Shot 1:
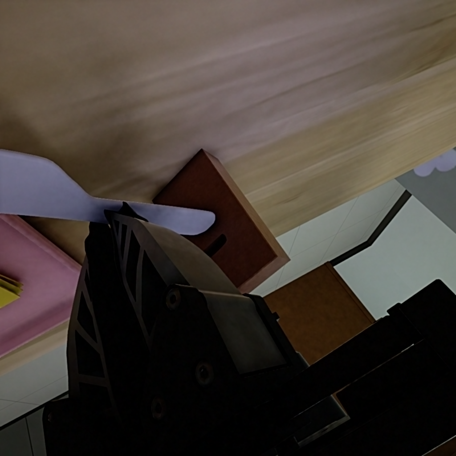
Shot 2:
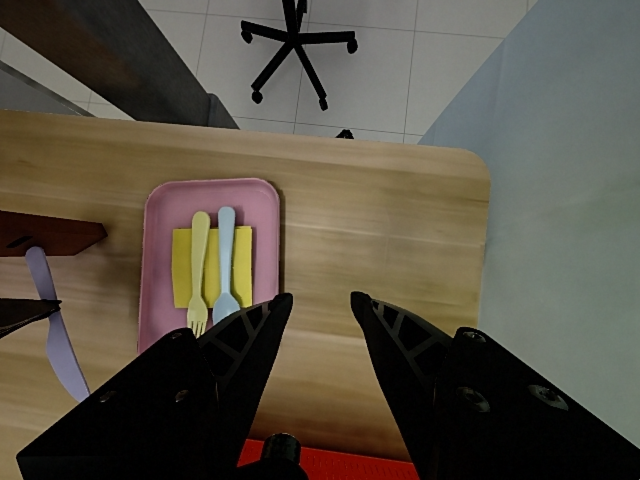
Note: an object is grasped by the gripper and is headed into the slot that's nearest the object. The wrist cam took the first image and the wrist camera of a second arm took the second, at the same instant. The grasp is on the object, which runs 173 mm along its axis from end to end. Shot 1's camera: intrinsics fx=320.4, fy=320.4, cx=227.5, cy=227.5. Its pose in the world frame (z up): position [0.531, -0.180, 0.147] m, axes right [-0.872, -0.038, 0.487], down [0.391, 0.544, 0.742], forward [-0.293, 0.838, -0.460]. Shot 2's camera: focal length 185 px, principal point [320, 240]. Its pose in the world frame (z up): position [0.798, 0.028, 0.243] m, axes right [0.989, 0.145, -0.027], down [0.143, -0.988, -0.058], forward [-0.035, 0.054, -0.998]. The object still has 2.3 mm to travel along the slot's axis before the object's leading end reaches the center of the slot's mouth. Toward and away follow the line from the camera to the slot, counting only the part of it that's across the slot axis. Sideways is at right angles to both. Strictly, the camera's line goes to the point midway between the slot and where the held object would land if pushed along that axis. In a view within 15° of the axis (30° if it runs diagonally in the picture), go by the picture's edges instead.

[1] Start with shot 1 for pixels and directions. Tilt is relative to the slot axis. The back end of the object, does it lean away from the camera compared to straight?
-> No
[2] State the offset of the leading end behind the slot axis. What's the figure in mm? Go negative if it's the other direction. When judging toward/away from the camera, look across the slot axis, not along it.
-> 5
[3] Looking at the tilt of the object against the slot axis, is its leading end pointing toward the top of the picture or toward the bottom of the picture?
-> Up
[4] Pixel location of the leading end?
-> [209, 225]
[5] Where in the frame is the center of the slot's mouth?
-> [212, 249]
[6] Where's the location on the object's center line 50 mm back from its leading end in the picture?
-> [153, 216]
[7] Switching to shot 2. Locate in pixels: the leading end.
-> [32, 247]
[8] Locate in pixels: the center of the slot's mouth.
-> [18, 241]
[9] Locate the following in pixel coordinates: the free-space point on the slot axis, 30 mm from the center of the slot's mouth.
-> [31, 267]
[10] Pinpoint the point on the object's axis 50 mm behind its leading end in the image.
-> [44, 288]
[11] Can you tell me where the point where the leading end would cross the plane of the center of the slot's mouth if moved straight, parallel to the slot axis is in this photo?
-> [31, 245]
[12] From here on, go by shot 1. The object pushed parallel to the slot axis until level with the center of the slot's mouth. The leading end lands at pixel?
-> [211, 226]
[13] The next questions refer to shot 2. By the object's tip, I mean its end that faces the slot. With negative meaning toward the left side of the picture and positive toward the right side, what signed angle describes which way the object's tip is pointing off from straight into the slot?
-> +4.5°
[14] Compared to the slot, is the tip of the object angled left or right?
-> Right.
